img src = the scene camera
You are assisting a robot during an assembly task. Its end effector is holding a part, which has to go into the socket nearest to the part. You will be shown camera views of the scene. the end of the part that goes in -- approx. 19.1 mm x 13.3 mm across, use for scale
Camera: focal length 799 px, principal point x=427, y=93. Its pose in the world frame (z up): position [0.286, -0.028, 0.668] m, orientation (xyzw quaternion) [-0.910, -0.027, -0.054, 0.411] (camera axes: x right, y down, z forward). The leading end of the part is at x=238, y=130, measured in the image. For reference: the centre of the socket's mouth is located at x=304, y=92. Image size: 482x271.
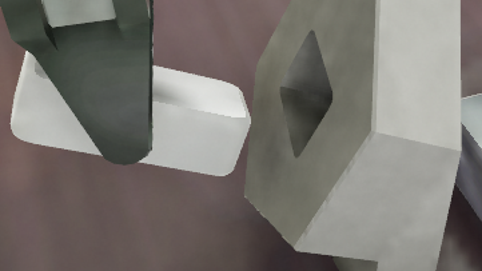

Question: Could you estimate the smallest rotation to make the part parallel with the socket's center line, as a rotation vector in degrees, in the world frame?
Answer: [0, 3, 3]

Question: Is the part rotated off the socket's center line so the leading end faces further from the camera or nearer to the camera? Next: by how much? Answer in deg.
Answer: nearer, 4°

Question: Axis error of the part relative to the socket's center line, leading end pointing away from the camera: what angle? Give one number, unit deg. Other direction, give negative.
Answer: -4

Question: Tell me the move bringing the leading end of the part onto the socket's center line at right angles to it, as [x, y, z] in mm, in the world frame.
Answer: [5.8, 1.0, 13.0]

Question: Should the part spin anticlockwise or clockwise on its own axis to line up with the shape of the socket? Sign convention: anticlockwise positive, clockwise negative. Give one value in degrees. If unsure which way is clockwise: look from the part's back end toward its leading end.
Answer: -14

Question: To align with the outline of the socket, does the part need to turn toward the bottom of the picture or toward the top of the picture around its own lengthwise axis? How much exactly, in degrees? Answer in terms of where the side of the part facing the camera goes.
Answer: down, 14°

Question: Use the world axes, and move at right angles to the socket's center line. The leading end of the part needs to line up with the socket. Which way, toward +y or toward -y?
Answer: +y

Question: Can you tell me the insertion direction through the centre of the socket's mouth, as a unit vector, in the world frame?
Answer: [0.88, 0.26, -0.41]

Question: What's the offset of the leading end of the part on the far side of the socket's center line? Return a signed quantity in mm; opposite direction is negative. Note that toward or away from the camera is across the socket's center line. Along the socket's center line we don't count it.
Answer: 10

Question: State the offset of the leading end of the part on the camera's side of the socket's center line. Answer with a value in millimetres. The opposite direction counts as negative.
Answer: -10

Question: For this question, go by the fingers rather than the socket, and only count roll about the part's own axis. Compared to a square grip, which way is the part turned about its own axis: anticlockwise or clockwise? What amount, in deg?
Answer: anticlockwise, 6°

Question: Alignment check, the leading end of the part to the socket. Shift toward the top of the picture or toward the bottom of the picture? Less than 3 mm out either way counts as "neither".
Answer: up

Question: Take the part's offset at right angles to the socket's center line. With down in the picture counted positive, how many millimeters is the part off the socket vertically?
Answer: 11 mm

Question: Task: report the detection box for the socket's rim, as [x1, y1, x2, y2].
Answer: [278, 25, 334, 162]

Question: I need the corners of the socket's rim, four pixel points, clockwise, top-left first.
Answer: x=312, y=25, x=334, y=99, x=295, y=162, x=278, y=86

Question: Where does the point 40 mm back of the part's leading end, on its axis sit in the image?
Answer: x=29, y=88

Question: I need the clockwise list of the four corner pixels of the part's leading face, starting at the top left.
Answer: x=243, y=85, x=255, y=122, x=234, y=179, x=224, y=138

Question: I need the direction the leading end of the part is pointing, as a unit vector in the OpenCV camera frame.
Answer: [0.86, 0.22, 0.47]

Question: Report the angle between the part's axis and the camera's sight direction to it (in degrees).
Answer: 75°

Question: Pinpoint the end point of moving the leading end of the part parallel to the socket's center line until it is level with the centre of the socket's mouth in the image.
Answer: x=275, y=138

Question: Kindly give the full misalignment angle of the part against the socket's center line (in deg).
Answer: 4°
